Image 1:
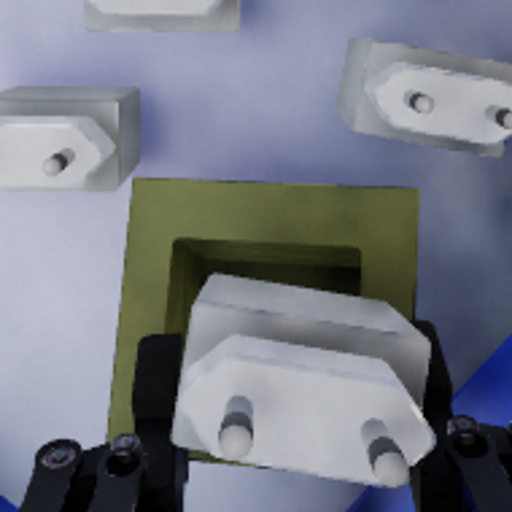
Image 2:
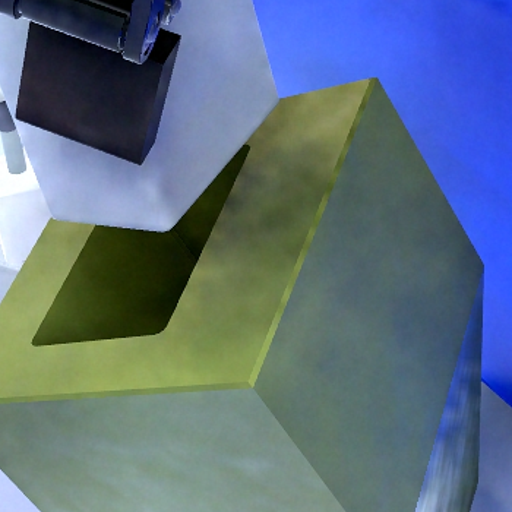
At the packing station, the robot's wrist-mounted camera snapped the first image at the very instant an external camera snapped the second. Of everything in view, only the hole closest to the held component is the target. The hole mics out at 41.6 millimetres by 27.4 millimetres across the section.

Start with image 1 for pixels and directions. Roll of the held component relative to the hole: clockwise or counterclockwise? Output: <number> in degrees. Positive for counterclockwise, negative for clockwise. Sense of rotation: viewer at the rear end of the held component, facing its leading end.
-6
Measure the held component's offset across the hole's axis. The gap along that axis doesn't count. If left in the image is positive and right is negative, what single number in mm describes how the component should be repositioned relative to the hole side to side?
+7.3 mm
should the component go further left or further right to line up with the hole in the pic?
further left
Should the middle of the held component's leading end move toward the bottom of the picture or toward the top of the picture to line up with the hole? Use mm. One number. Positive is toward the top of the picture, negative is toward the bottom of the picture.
8.5
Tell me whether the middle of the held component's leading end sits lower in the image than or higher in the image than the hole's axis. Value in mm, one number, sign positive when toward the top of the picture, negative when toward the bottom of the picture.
-8.5
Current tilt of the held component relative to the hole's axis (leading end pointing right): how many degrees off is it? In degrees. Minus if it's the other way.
-8
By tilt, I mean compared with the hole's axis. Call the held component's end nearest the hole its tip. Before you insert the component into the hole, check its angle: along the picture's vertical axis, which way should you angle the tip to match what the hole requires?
Down
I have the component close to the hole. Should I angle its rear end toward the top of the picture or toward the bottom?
Top
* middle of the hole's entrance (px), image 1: [261, 305]
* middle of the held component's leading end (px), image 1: [290, 342]
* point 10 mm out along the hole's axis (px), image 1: [254, 300]
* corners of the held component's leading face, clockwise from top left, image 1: [209, 271], [390, 302], [373, 414], [191, 383]
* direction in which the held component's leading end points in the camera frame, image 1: [0.05, 0.03, 1.00]
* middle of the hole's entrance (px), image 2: [142, 242]
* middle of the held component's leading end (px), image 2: [169, 160]
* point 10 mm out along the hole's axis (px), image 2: [110, 199]
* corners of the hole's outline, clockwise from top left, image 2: [126, 168], [253, 142], [163, 334], [28, 347]
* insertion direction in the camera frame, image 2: [0.52, 0.70, 0.49]
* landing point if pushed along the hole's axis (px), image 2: [198, 202]
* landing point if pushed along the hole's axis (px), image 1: [295, 345]
